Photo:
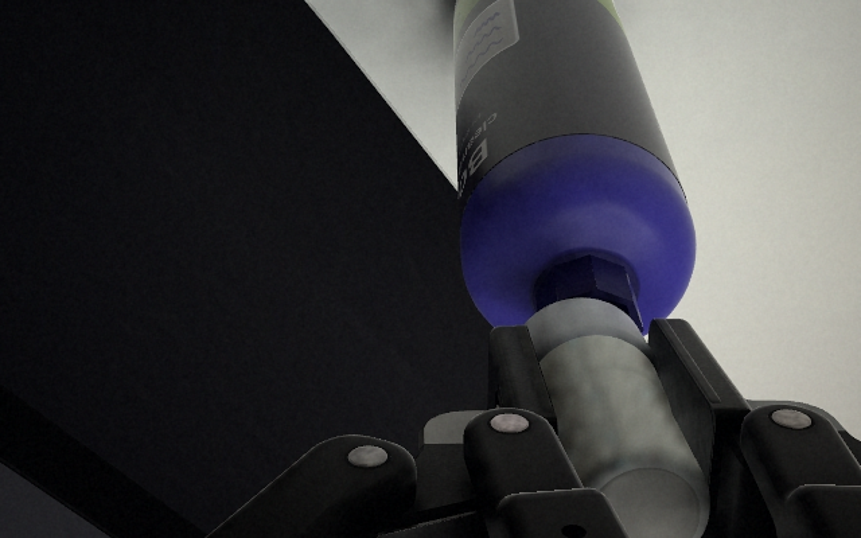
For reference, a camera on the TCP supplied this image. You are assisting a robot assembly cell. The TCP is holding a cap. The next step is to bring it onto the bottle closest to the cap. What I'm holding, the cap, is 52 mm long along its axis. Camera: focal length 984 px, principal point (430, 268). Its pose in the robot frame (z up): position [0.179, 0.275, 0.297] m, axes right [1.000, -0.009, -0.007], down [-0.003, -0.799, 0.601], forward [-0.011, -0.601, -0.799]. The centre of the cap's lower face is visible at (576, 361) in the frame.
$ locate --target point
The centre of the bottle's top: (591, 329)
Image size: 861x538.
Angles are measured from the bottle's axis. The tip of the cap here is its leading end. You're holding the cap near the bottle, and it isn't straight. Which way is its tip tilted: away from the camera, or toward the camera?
away

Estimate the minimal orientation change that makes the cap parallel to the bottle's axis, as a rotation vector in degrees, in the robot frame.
[18, -3, 0]

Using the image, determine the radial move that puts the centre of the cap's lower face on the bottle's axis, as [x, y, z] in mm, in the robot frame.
[4.2, -1.4, 0.0]

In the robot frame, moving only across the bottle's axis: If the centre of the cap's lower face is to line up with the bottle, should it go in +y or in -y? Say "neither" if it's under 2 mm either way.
neither

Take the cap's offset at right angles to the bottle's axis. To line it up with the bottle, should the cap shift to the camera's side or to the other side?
the other side

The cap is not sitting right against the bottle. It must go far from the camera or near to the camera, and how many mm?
Far from the camera, by 2 mm.

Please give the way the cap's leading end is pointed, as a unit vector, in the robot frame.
[-0.04, -0.32, -0.95]

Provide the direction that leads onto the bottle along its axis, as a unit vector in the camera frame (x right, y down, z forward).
[0.01, -0.60, 0.80]

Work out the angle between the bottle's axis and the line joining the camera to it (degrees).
41

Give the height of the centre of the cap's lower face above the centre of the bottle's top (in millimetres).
11

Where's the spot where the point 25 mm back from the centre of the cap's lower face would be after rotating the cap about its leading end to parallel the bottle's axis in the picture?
(593, 465)

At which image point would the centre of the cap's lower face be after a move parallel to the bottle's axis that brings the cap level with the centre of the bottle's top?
(570, 323)

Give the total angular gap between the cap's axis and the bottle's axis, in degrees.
19
